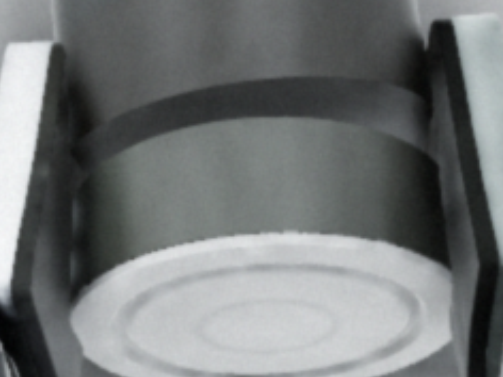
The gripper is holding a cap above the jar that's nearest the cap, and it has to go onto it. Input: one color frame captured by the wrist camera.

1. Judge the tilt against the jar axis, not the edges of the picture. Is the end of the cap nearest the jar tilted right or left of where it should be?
right

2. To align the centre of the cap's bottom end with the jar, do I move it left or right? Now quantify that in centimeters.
Left, 0.01 cm

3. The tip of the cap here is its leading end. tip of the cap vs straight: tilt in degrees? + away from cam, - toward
+11°

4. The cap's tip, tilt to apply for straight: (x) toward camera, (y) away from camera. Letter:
x

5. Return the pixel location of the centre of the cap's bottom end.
(262, 217)

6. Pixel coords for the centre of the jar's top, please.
(252, 153)

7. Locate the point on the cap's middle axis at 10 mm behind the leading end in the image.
(266, 303)

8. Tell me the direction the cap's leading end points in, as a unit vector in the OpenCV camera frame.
[-0.04, -0.88, 0.46]

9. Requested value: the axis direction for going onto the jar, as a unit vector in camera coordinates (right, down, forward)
[-0.13, -0.95, 0.29]

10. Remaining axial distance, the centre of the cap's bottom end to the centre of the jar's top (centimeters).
0.72 cm

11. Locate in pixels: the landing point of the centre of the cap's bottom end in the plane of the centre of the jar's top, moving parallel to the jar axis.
(253, 155)

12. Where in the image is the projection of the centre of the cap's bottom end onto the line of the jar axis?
(261, 215)

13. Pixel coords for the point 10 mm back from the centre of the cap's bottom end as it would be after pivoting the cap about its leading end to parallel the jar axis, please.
(274, 308)
